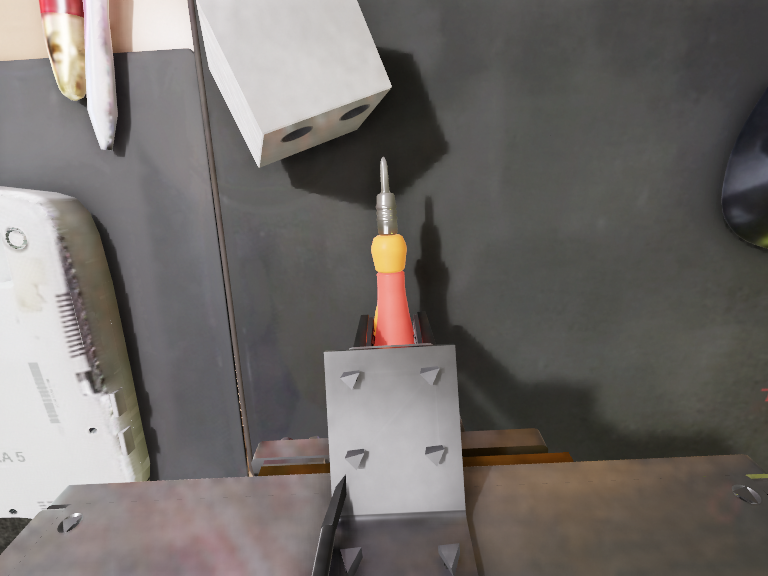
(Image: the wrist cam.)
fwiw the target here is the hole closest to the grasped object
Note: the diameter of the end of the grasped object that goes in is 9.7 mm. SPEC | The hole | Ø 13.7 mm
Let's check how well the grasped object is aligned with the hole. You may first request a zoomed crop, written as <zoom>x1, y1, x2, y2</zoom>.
<zoom>280, 60, 460, 240</zoom>
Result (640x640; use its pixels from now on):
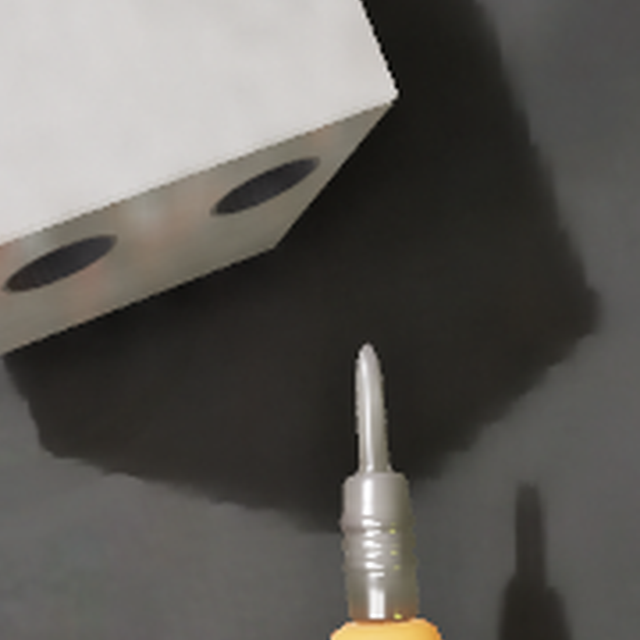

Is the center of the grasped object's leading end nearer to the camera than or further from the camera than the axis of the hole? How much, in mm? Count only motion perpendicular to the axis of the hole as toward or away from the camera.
Nearer, 0.1 mm

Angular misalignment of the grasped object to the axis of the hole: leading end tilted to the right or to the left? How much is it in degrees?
Right, 20.4°

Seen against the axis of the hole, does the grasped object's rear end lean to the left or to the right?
Left

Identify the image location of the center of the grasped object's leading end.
(366, 344)

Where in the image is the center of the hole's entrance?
(265, 187)

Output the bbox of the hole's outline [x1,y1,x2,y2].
[215, 159, 315, 214]

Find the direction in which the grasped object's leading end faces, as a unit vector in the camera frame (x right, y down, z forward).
[-0.07, -0.98, -0.21]

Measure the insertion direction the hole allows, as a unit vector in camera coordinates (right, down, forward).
[-0.41, -0.89, -0.20]

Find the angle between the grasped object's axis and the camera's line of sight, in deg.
83.2°

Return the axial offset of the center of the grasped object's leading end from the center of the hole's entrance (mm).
22.1 mm

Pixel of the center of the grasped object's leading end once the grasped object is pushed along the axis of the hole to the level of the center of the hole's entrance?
(293, 173)

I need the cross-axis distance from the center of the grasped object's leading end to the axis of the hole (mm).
3.9 mm
